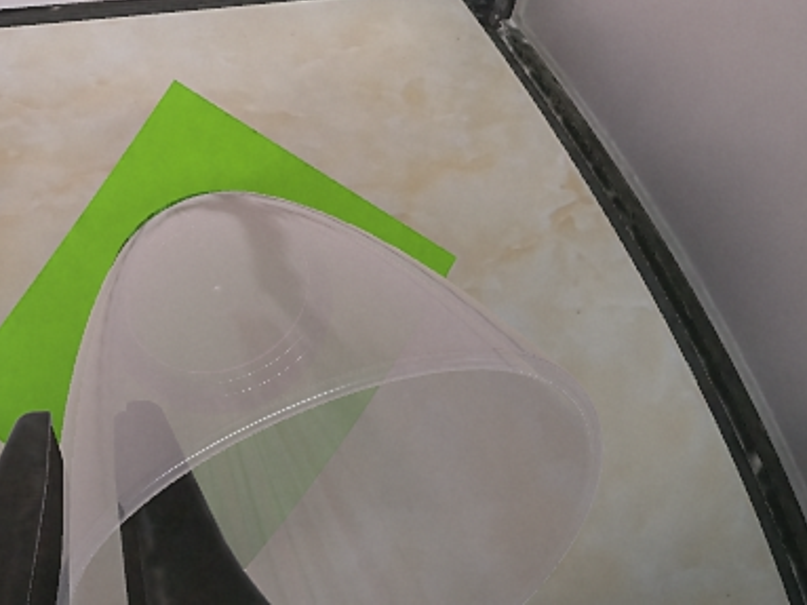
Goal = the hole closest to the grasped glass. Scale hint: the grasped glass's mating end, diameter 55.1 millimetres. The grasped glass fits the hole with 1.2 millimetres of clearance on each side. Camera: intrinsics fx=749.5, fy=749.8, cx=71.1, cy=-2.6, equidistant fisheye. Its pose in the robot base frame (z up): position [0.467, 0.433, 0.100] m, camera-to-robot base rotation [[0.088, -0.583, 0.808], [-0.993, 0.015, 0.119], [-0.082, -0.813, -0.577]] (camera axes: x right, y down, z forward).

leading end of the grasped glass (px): x=218, y=294
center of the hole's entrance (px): x=219, y=303
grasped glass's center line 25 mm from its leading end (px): x=248, y=360
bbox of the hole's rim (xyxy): [104, 190, 332, 414]
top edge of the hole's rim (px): x=216, y=190
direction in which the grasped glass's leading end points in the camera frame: [-0.04, -0.12, 0.99]
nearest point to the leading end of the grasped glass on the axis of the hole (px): x=230, y=312
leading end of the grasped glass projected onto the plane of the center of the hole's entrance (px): x=209, y=288

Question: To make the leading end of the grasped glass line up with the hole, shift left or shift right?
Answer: right

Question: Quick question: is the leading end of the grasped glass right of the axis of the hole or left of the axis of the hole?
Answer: left

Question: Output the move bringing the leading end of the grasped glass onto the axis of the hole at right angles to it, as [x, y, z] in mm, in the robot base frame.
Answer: [-3.2, -2.6, -2.2]

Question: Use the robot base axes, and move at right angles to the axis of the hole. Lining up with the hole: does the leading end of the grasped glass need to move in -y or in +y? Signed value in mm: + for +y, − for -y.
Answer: -3

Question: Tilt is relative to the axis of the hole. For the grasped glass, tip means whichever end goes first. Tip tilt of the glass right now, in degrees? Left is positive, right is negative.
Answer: +8°

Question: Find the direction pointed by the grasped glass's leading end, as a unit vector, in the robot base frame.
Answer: [0.87, 0.16, -0.47]

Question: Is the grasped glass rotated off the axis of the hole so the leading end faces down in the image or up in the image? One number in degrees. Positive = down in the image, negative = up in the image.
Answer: -27

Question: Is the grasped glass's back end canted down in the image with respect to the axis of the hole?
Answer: yes

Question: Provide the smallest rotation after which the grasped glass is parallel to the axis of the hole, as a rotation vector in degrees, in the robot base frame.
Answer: [-8, 27, -5]

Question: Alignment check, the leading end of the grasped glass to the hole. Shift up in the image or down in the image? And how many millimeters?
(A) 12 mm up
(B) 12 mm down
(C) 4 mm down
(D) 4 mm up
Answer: C
